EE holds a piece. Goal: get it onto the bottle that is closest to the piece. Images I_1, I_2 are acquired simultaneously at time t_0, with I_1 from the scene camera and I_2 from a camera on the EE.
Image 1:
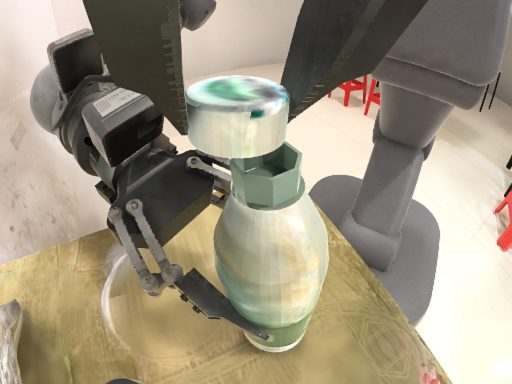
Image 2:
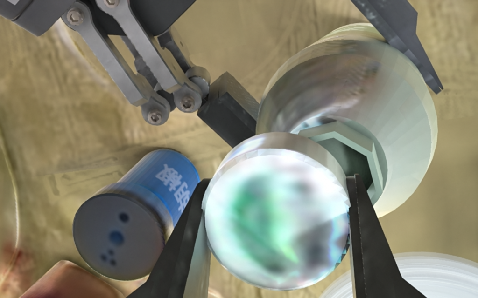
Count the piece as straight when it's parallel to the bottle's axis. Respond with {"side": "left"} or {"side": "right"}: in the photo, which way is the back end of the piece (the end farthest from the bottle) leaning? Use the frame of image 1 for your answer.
{"side": "right"}
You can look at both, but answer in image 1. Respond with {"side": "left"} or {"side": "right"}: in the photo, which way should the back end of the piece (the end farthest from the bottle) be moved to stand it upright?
{"side": "left"}
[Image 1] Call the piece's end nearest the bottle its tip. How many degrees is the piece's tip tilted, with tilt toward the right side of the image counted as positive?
-5.7°
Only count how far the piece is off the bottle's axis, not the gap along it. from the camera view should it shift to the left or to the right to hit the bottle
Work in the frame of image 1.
to the right
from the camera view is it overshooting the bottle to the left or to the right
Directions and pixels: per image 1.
to the left
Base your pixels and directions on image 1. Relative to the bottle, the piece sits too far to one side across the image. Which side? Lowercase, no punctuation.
left
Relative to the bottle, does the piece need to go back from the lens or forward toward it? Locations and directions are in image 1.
Back from the lens, 2 mm.
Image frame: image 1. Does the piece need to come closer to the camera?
No.
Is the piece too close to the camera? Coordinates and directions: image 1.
Yes.
